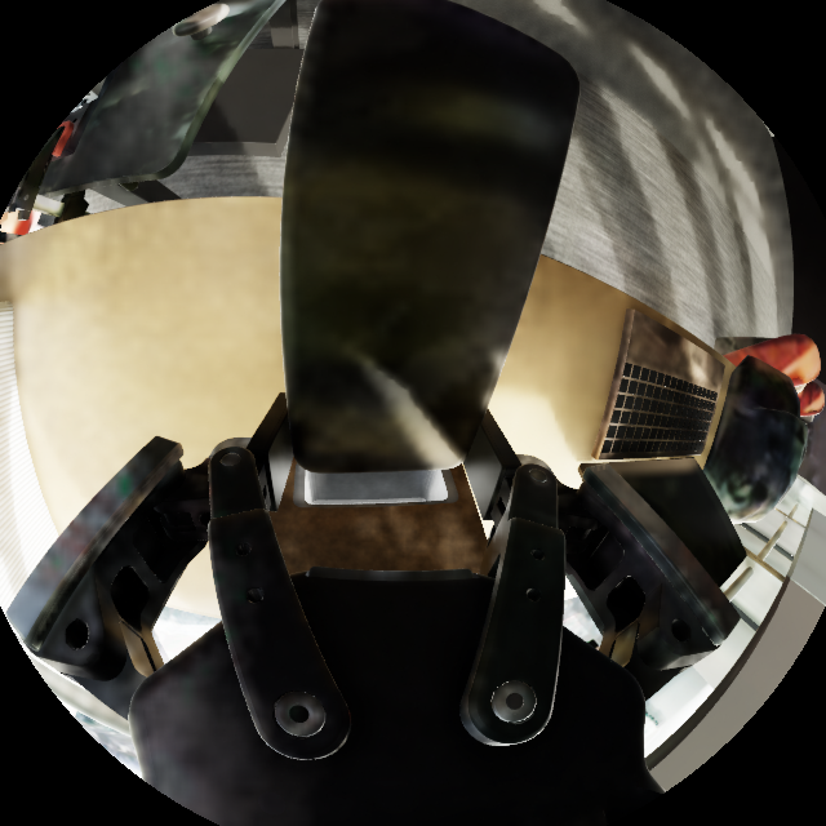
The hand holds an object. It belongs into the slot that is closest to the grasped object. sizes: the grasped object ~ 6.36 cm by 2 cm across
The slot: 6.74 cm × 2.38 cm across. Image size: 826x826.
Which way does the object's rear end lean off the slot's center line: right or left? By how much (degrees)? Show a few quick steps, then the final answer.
Leading end at [379, 454]
50 mm back along its center line: [394, 339]
If it were straight, that would be at [395, 337]
The difference has a component of 0.2 px left
At about 3.54 px/mm, that's 0.2 / 3.54 = 0.1 mm
Its rear end leans asin(0.1 / 50) = 0° that way
Answer: 0°
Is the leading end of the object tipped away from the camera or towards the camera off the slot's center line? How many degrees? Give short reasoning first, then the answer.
If it were straight, the object would be seen about 41° from end-on
It's seen about 40° from end-on
Its rear end leans 41 - 40 = 1° towards the camera, so its leading end points away from the camera
Answer: 1° away
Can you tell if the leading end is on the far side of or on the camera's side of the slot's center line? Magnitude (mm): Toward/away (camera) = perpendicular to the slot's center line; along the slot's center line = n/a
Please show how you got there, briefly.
Leading end at [379, 454], slot at [376, 482]
Gap along the axis ≈ 29.7 mm
Pushed straight in, it lands at [374, 497]
Its miss has a component of 15.0 px towards the camera
Scale that way ≈ 1.75 px/mm
Offset = 15.0 / 1.75 = 8.6 mm
Answer: 8.6 mm to the camera's side
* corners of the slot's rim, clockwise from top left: [306, 462], [438, 461], [449, 499], [303, 504]
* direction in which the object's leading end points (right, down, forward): [-0.16, 0.73, 0.66]
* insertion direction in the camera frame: [-0.16, 0.75, 0.64]
